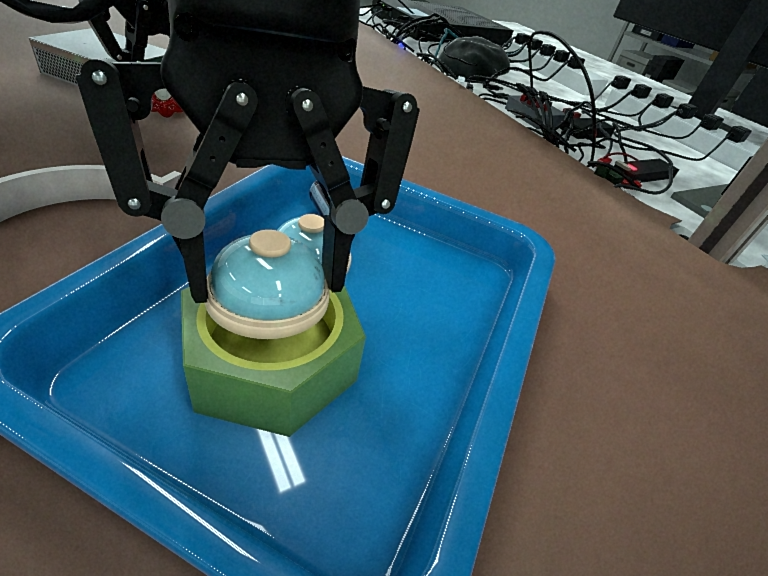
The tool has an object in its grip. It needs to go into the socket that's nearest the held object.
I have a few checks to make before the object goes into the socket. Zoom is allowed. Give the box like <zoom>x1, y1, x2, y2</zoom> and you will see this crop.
<zoom>160, 180, 410, 430</zoom>
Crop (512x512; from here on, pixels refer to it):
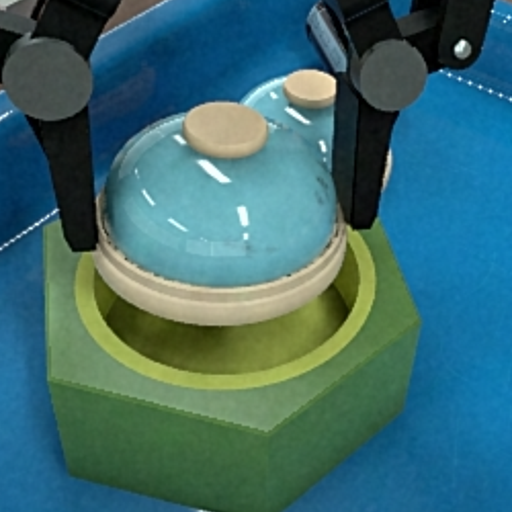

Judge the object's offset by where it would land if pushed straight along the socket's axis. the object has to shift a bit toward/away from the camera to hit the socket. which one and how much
toward, 3.8 mm

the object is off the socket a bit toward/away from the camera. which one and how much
away, 3.8 mm

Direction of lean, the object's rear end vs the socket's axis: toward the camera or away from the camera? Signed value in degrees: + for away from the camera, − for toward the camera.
3

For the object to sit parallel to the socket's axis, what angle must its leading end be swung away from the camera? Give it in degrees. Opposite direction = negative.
3
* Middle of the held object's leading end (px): (222, 241)
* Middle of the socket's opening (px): (231, 272)
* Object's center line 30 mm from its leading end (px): (225, 151)
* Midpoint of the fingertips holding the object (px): (224, 238)
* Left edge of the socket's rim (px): (93, 275)
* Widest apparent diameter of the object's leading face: 252 px
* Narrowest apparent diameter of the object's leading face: 158 px
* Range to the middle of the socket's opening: 25.4 cm
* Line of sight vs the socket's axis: 44°
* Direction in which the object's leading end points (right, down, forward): [-0.19, 0.78, 0.60]
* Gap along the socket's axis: 8.2 mm
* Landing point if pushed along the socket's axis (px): (222, 262)
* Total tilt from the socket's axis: 4°
